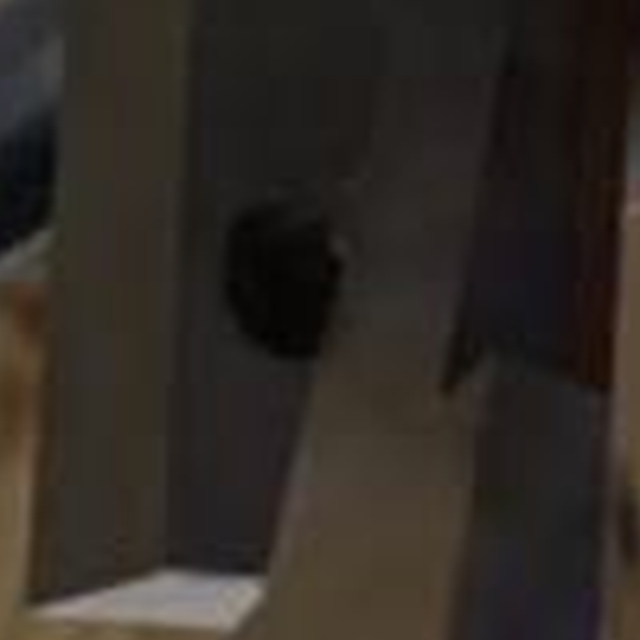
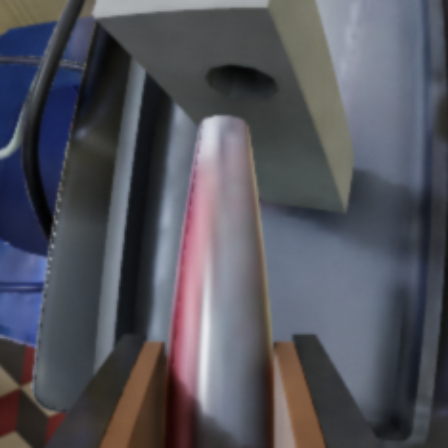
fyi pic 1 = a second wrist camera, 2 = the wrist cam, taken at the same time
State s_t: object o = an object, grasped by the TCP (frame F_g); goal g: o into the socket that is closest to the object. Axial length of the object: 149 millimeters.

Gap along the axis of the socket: 6.9 mm
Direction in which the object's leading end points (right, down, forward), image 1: [-0.55, 0.36, 0.75]
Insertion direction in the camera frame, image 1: [-0.69, 0.32, 0.65]
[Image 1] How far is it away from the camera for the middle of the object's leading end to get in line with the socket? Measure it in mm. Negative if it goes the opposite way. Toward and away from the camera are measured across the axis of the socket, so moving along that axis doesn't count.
-3.1
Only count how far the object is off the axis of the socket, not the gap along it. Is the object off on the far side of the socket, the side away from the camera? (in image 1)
Yes
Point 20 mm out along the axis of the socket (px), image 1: (462, 209)
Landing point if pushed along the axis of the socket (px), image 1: (322, 252)
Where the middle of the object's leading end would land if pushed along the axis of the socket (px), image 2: (231, 88)
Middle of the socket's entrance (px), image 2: (241, 83)
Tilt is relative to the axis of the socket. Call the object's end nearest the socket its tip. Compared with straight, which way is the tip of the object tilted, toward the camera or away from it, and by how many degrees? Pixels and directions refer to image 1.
Away from the camera, 9°
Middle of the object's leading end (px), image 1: (378, 230)
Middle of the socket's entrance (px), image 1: (293, 275)
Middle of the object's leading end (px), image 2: (223, 125)
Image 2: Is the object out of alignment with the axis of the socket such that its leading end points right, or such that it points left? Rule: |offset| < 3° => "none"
Left
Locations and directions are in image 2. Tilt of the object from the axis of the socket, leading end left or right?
Left
